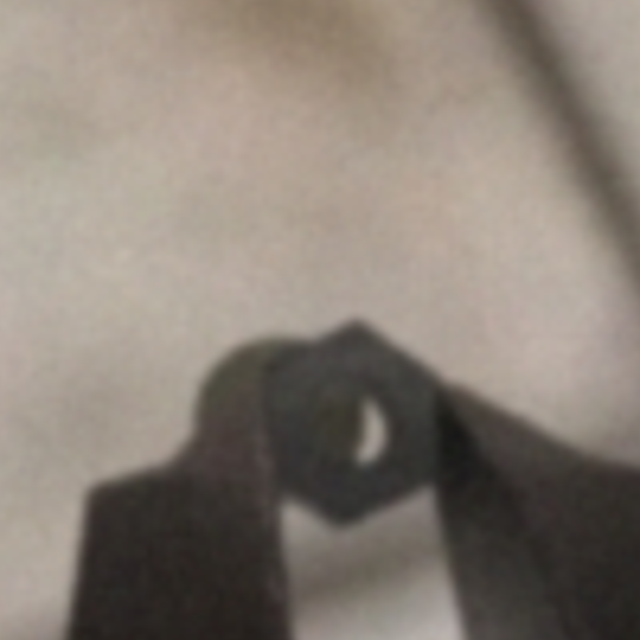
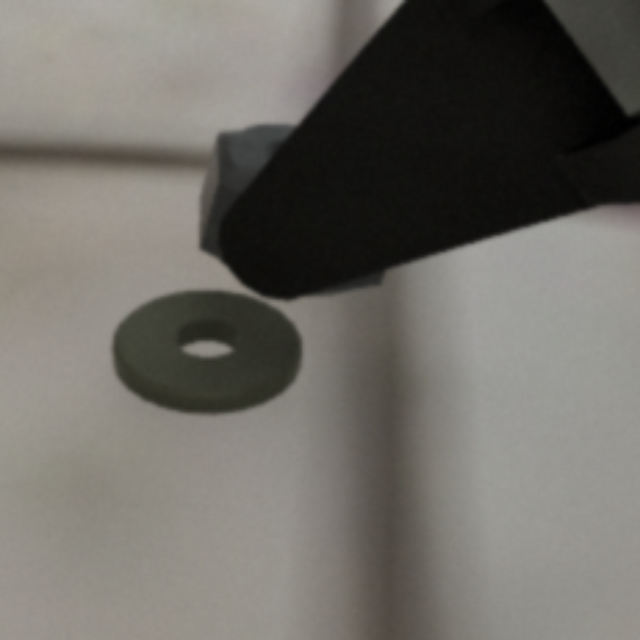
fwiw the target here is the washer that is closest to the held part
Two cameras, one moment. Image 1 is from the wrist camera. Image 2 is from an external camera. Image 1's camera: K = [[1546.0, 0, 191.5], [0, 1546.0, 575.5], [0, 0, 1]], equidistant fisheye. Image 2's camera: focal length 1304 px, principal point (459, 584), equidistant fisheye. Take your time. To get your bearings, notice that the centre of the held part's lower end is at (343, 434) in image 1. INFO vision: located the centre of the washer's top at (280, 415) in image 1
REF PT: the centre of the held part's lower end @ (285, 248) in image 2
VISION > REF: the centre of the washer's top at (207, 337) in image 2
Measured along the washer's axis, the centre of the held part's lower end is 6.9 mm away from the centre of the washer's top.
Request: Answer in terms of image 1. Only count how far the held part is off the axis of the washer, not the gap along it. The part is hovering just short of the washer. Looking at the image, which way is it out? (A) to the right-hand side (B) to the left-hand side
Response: A

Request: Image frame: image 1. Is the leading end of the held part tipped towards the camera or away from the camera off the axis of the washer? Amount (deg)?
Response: Away, 11 degrees

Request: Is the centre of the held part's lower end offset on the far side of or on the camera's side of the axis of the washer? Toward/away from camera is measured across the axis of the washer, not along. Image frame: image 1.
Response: Camera's side

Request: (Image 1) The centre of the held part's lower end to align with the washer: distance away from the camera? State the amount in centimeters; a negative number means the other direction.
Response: +0.4

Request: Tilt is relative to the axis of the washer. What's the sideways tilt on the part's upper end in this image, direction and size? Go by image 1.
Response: Right, 4°

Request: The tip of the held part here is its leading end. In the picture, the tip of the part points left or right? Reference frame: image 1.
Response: left
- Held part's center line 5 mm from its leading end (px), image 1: (348, 425)
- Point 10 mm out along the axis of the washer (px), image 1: (278, 375)
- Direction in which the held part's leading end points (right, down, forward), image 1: [0.01, 0.05, 1.00]
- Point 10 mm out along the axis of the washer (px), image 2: (211, 233)
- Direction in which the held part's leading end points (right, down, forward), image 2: [-0.34, 0.68, 0.65]
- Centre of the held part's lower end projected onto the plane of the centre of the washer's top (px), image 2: (280, 317)
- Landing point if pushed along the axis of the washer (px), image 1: (342, 459)

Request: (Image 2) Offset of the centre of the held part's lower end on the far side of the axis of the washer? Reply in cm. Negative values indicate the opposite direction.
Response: +0.4
